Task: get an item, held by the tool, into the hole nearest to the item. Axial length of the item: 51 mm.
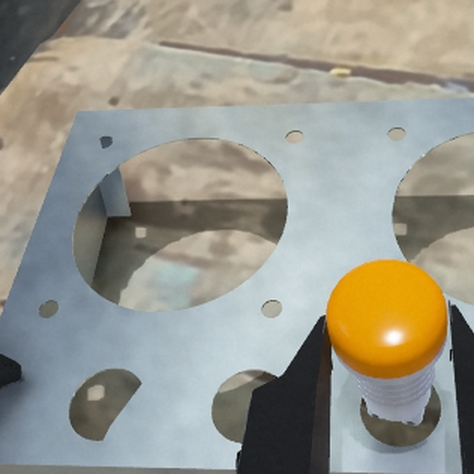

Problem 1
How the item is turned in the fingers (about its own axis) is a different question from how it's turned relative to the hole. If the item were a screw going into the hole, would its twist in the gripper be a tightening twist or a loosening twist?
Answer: It would be a tightening twist of 15 degrees.
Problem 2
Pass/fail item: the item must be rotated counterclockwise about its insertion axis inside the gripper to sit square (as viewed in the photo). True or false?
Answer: True
